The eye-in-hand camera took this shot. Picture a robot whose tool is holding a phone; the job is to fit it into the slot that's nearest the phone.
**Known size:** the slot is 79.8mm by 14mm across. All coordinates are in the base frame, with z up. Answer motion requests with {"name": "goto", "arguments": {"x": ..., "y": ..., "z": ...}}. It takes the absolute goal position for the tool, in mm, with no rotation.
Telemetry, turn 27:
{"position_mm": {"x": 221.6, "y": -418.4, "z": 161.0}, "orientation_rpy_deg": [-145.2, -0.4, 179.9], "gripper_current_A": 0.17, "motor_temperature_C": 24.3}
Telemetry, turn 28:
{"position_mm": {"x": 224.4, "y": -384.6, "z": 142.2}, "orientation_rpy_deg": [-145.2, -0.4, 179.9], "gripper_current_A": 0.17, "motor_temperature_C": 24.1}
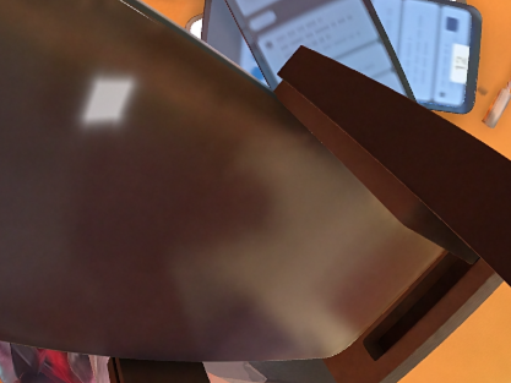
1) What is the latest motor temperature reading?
24.1 C
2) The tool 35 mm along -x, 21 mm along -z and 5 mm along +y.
{"name": "goto", "arguments": {"x": 189.4, "y": -379.6, "z": 121.2}}
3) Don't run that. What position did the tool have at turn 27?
{"x": 221.6, "y": -418.4, "z": 161.0}
